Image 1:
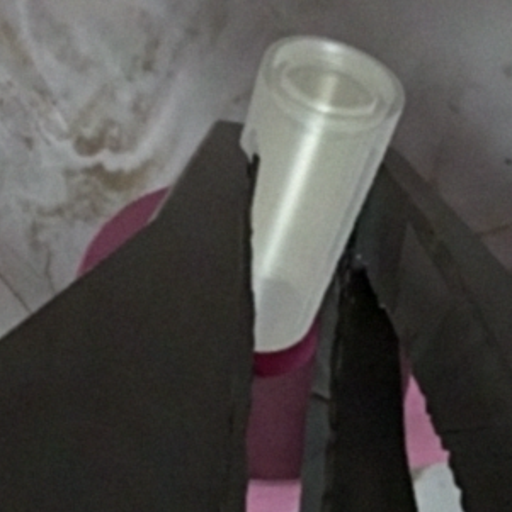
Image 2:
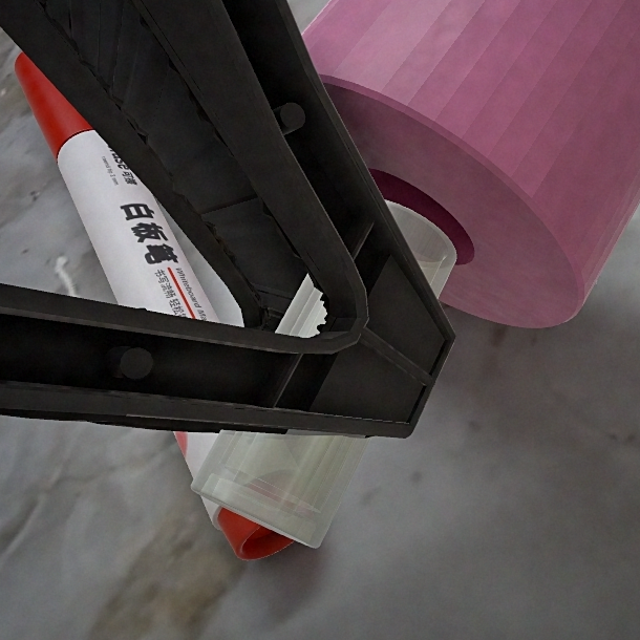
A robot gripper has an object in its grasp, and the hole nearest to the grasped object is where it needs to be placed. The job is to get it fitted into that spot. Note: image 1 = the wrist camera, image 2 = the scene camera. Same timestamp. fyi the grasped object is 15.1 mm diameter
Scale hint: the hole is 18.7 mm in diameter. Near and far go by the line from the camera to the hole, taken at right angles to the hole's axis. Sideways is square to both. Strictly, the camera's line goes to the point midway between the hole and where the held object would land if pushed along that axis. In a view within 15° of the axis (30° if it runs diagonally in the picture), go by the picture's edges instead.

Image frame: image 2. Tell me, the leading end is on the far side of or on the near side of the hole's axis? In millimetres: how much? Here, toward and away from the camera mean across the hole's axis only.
Near side, 0.3 mm
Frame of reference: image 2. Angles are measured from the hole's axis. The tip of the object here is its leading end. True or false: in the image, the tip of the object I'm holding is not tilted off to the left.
False
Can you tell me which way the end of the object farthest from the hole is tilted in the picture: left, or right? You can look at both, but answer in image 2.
Right
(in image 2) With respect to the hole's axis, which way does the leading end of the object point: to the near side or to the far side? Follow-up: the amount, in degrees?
Far side, 3°
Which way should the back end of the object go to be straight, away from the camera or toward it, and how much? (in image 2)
Away from the camera, 3 degrees.
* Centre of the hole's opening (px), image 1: [253, 314]
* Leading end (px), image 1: [256, 304]
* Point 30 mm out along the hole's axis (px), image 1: [340, 163]
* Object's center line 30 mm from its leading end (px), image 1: [317, 125]
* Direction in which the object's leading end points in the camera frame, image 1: [-0.15, 0.69, 0.71]
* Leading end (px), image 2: [400, 233]
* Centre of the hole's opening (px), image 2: [409, 218]
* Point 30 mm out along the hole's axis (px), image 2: [265, 427]
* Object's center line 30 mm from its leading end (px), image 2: [282, 461]
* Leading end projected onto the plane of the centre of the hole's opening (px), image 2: [411, 218]
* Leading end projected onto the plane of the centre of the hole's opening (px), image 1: [250, 313]
